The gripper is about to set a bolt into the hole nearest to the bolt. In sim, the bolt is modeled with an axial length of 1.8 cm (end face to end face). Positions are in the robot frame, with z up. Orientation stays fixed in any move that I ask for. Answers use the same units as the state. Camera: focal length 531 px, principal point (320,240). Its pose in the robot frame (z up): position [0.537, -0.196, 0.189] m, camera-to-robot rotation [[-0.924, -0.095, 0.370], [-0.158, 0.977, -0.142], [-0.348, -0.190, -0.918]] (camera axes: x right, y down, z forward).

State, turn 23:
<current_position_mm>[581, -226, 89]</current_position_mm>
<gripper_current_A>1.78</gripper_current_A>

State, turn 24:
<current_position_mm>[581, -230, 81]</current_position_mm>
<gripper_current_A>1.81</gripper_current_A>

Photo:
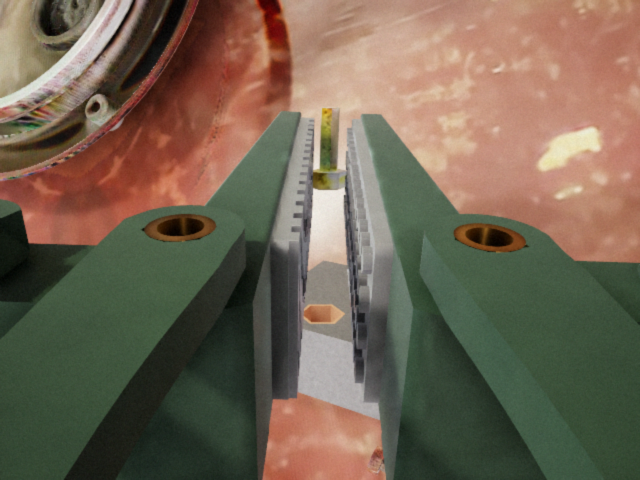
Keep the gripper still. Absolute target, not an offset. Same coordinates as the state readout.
[581, -230, 81]
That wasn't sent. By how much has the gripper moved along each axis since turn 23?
[0, -4, -8]
